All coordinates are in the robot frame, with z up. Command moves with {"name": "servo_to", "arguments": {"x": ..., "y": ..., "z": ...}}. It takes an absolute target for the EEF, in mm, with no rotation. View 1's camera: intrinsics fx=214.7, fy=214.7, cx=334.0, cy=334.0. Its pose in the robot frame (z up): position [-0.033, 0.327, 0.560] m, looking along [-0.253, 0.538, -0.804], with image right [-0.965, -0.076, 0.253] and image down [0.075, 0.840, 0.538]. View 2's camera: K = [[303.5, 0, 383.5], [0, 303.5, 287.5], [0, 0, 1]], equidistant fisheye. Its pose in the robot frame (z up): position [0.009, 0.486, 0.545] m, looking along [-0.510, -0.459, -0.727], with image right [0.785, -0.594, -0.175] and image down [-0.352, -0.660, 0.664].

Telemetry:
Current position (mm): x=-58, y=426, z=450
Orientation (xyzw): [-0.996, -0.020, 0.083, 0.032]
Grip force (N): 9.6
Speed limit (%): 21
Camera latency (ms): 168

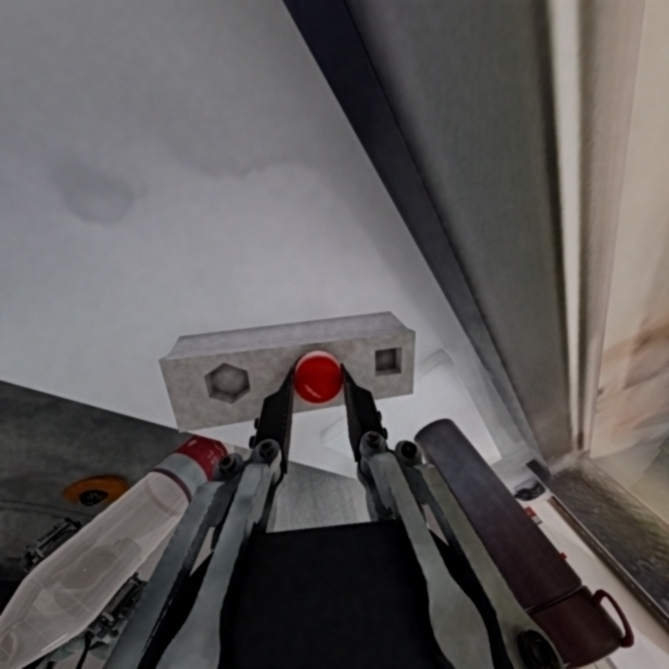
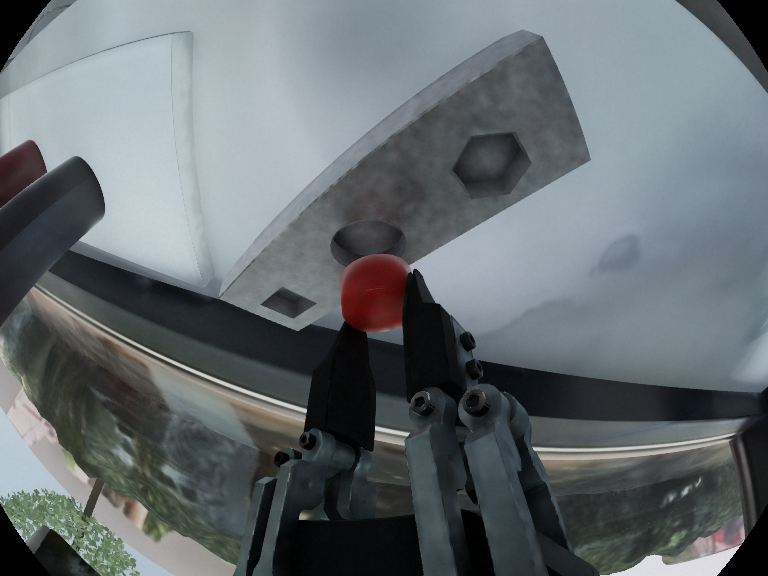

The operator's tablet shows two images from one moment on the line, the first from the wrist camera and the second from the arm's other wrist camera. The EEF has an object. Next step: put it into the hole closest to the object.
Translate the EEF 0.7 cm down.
{"name": "servo_to", "arguments": {"x": -58, "y": 426, "z": 443}}
